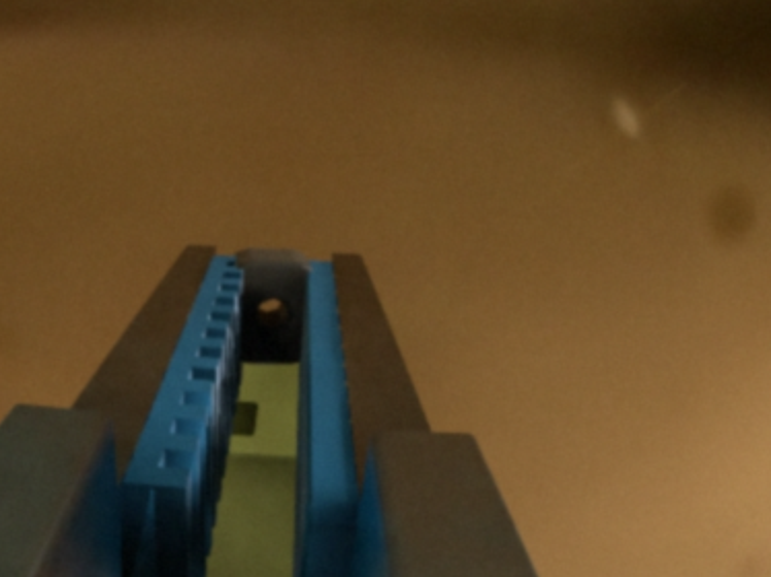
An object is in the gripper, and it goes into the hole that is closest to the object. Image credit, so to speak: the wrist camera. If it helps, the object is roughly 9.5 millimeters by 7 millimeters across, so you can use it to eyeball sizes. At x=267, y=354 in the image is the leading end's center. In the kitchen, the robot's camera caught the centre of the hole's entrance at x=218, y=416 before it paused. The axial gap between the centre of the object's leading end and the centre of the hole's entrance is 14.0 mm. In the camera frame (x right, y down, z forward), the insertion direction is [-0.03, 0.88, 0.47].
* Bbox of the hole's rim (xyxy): [176, 397, 258, 436]
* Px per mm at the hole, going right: 7.2
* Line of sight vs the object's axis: 68°
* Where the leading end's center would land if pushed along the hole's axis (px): x=264, y=444
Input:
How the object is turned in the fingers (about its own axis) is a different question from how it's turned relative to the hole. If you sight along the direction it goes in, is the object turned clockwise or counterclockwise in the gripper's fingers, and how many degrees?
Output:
Counterclockwise, 8 degrees
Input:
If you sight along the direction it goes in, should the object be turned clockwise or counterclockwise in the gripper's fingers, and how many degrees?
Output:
Clockwise, 8 degrees
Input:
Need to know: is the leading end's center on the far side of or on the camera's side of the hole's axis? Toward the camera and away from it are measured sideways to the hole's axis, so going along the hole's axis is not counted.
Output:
Camera's side
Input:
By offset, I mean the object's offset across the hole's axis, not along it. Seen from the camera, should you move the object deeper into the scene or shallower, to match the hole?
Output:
Deeper
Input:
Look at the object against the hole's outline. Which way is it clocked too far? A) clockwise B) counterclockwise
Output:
B
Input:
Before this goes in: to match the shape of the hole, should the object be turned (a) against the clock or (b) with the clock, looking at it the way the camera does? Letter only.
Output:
b
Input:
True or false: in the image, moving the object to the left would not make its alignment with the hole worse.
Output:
True
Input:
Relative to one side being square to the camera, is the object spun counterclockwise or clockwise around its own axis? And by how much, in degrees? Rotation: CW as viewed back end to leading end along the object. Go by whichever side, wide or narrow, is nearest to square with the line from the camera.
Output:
Counterclockwise, 6°
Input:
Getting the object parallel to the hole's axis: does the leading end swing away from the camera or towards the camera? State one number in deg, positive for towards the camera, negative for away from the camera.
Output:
-9
